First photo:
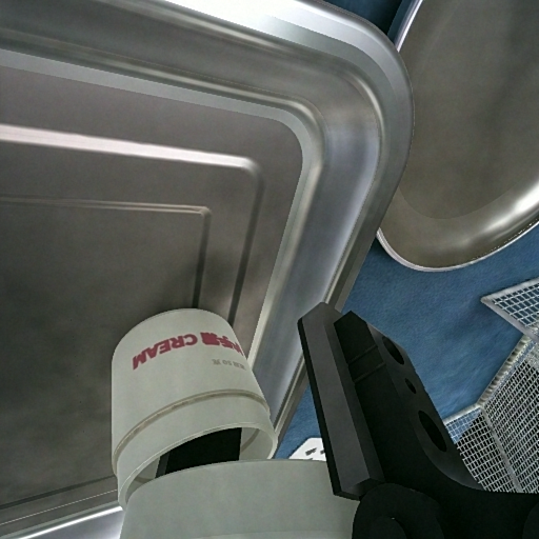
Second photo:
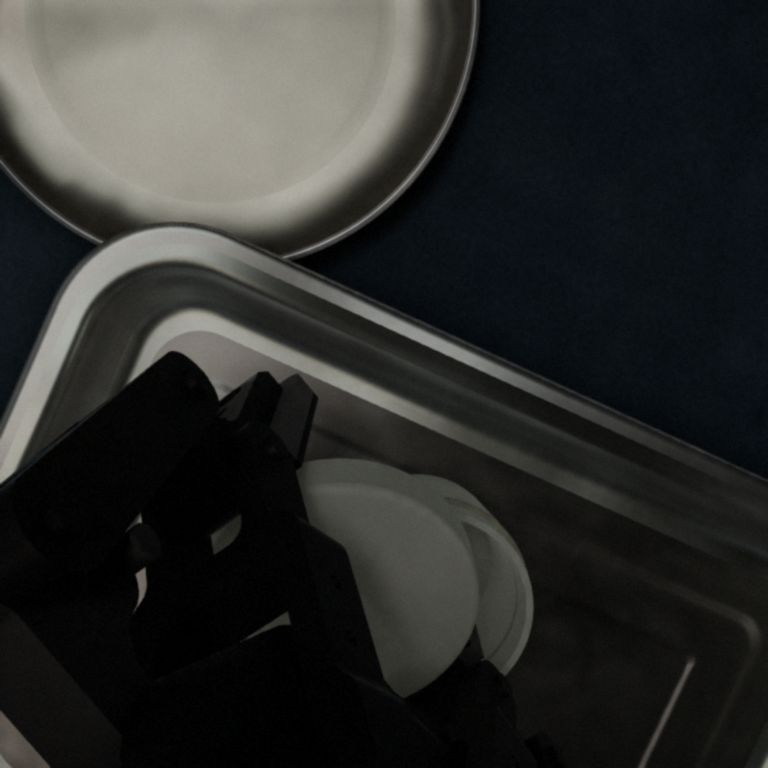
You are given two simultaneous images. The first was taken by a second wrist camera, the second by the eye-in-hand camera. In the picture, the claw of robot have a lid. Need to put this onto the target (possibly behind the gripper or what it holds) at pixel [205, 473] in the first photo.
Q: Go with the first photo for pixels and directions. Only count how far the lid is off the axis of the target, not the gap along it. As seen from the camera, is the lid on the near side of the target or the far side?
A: near
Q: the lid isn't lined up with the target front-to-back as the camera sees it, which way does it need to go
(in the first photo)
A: back, away from the camera
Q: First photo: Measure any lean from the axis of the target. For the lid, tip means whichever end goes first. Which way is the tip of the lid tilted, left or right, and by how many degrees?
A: Right, 20 degrees
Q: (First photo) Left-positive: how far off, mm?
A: -11 mm
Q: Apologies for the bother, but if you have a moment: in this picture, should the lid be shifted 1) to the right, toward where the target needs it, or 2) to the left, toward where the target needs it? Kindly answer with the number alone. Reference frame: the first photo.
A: 2
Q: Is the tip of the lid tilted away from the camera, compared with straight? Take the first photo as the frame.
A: No
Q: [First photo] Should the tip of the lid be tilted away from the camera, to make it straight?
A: Yes
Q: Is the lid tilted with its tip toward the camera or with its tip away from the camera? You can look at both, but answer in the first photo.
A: It's tilted 4° with its tip toward the camera.
